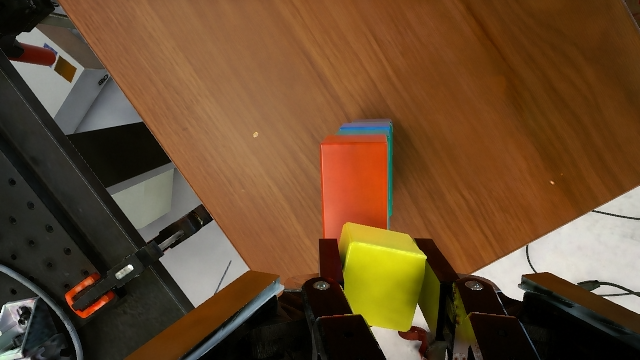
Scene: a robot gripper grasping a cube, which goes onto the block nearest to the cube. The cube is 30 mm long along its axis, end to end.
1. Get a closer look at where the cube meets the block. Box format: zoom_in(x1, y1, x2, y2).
zoom_in(130, 0, 490, 360)
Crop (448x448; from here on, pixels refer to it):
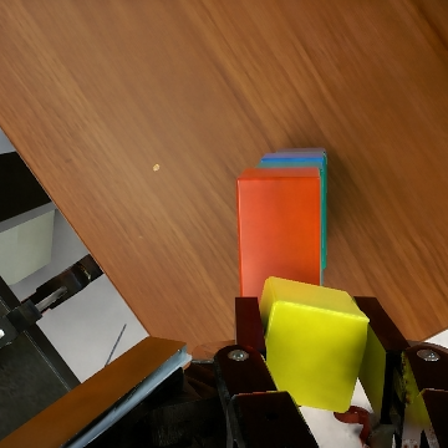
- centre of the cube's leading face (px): (298, 324)
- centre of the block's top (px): (279, 261)
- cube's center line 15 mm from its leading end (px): (304, 340)
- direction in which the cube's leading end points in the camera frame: [-0.02, -0.14, 0.99]
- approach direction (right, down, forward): [0.13, -0.22, 0.97]
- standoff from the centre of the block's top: 14.3 mm
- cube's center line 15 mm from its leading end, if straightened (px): (297, 343)
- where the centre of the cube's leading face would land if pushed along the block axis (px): (298, 308)
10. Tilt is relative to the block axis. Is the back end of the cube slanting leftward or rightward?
It slants rightward.
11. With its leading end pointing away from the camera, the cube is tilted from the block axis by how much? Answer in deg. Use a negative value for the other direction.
6
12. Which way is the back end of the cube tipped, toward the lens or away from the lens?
Toward the lens
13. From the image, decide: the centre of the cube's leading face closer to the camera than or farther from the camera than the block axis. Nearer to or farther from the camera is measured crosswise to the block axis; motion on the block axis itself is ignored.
farther
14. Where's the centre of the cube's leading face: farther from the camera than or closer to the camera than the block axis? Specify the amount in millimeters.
16.7 mm farther
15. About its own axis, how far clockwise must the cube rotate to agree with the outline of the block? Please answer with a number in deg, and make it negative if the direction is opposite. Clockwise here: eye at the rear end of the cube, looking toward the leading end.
-15
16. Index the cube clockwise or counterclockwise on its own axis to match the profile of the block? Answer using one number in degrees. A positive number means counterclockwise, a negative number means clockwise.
15
